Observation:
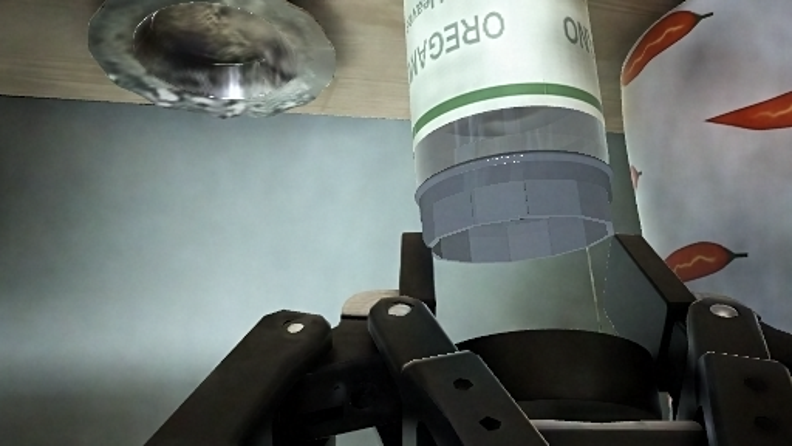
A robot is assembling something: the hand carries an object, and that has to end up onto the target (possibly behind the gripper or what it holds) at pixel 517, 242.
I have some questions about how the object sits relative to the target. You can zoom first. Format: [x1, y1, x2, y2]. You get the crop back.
[310, 36, 720, 446]
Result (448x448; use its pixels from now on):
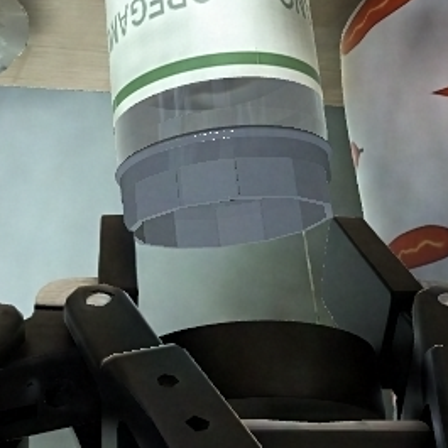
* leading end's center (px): x=246, y=365
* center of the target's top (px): x=227, y=226
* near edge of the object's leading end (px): x=241, y=319
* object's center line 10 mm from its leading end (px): x=251, y=414
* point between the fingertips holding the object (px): x=225, y=250
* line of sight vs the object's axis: 72°
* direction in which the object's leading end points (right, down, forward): [0.01, -0.86, 0.51]
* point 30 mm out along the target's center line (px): x=245, y=367
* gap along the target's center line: 30 mm
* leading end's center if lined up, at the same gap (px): x=245, y=365
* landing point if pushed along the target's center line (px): x=229, y=225

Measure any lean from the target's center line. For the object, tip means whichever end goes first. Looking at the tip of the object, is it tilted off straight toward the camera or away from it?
Away

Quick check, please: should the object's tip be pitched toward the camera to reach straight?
Yes
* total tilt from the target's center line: 15°
